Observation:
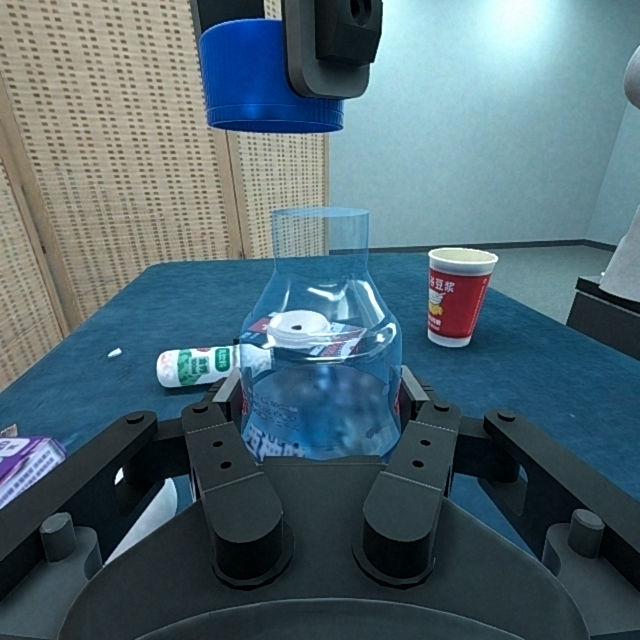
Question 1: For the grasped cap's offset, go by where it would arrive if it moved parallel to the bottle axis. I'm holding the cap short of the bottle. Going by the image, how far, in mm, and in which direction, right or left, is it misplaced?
13.3 mm, left
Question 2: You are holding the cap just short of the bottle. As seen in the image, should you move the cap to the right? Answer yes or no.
Yes
